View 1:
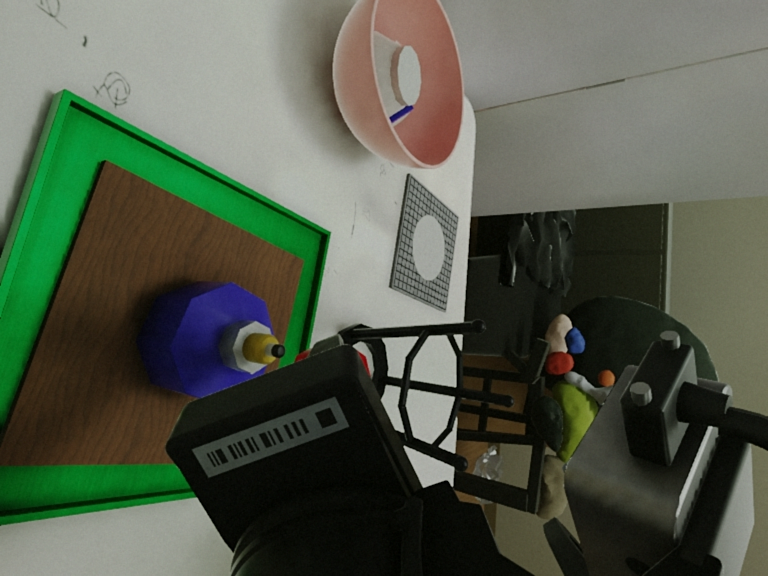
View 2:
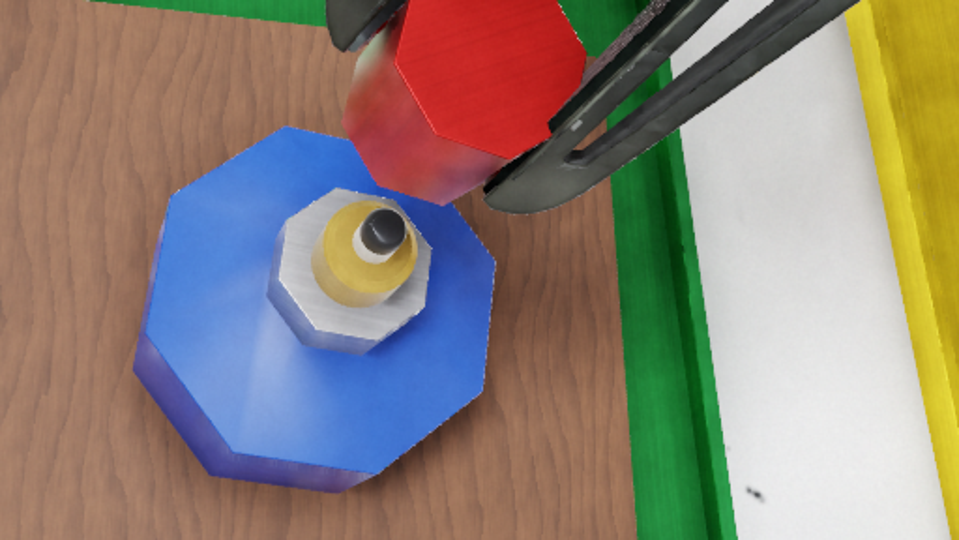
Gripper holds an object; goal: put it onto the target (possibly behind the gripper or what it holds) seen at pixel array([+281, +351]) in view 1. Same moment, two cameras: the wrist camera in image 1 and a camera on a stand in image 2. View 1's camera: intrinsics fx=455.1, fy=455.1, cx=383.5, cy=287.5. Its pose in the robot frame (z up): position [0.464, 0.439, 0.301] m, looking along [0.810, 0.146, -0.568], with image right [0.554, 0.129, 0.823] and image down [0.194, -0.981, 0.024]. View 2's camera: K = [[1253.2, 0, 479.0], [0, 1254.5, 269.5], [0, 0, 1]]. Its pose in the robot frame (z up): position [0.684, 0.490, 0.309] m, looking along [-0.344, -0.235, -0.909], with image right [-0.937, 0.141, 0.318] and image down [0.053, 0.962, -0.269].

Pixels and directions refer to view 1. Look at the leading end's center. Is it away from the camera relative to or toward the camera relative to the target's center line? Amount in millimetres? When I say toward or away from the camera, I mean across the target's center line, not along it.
toward, 1.0 mm

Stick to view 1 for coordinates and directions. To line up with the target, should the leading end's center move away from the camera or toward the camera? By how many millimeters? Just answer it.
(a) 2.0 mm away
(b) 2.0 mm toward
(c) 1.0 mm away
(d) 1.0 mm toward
c

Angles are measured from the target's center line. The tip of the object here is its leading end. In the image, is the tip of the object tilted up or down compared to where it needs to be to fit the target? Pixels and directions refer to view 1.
down

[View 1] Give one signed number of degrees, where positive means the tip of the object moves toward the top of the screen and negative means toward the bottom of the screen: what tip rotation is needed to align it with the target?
6
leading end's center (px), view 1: (308, 375)
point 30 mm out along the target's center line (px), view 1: (326, 358)
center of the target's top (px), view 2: (387, 226)
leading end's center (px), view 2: (428, 117)
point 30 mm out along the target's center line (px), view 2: (443, 159)
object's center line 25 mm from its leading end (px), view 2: (488, 62)
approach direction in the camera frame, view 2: [-0.32, 0.27, 0.91]
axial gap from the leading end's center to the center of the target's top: 22.2 mm
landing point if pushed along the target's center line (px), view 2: (389, 170)
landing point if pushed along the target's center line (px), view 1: (276, 369)
